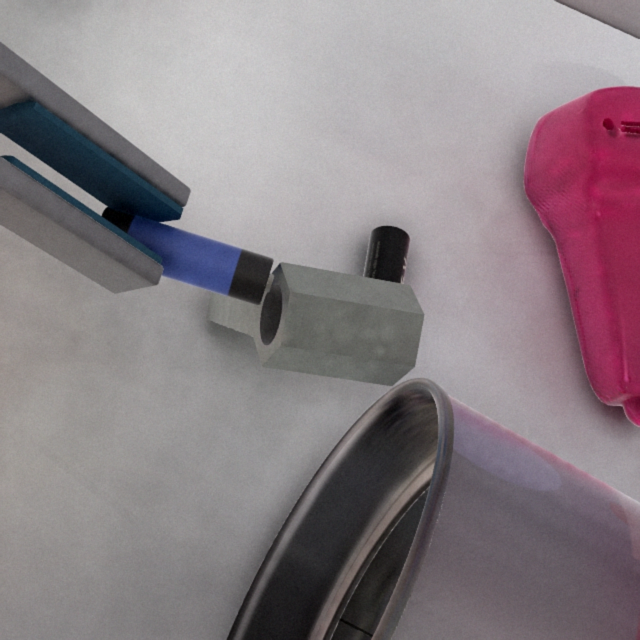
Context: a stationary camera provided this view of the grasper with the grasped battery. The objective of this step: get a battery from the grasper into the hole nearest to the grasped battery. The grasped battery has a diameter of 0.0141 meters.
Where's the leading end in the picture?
(271, 283)
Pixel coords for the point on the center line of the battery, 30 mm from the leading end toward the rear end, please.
(169, 252)
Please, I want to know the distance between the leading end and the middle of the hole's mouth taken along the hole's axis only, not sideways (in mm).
1.5 mm
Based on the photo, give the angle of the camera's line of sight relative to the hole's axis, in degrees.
71.2 degrees
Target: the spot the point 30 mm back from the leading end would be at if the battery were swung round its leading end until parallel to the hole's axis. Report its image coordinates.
(169, 266)
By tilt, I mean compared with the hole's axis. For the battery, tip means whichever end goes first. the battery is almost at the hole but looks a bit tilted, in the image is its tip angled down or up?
its tip is angled down.
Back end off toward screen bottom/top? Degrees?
Toward screen top, 7.6°
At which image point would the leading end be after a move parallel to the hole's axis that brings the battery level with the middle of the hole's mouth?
(276, 284)
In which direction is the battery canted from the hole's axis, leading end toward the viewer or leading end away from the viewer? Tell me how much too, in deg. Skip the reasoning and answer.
Toward, 18.5 degrees
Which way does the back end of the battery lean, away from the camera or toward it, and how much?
Away from the camera, 18.5 degrees.
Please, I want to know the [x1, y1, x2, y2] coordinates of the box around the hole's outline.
[260, 283, 282, 345]
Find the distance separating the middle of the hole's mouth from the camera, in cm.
37.6 cm
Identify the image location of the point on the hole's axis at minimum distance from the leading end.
(266, 313)
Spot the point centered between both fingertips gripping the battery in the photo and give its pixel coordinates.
(151, 240)
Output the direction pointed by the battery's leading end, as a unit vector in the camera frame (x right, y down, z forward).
[0.95, 0.30, 0.04]
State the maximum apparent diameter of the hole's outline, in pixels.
63 px
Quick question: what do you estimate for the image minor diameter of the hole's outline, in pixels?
20 px
